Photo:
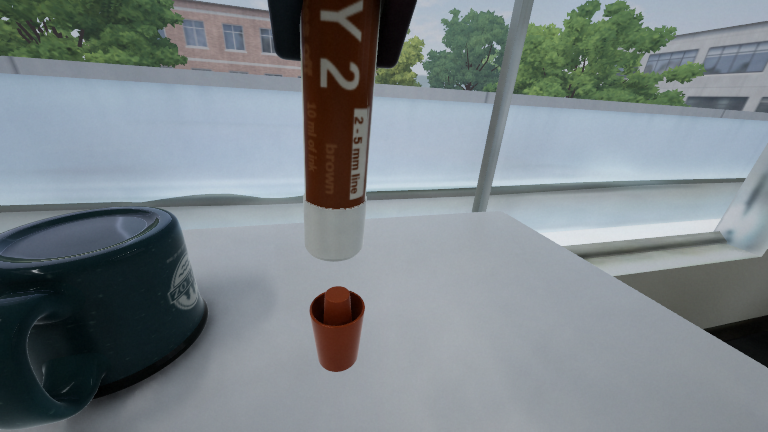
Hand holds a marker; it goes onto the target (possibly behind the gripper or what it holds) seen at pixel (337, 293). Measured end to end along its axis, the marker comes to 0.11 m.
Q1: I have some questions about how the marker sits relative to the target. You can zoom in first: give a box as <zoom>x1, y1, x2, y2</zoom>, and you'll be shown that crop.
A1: <zoom>230, 150, 410, 330</zoom>
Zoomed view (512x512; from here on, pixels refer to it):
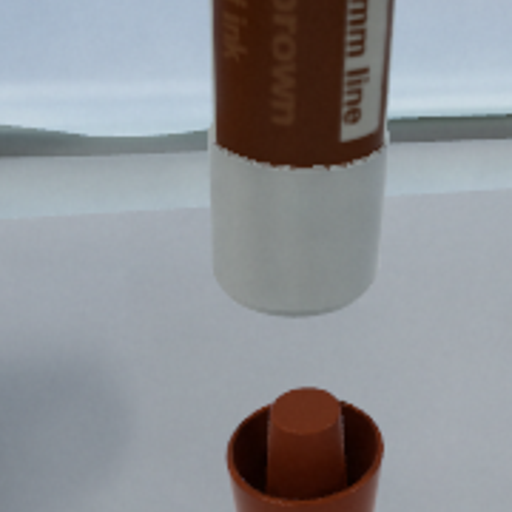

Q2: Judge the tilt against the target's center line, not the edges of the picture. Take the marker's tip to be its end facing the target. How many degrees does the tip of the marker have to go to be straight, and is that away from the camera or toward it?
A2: 4.2°, toward the camera

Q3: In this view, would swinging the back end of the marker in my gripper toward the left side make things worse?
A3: No

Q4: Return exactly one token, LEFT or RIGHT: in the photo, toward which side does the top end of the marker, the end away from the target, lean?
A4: RIGHT
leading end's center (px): (297, 271)
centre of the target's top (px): (305, 408)
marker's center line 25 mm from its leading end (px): (301, 49)
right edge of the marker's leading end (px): (378, 270)
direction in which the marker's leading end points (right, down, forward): [-0.10, 0.89, 0.45]
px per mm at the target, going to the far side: 5.5
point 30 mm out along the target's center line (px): (301, 174)
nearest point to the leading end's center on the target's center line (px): (303, 271)
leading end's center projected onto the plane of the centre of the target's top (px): (300, 408)
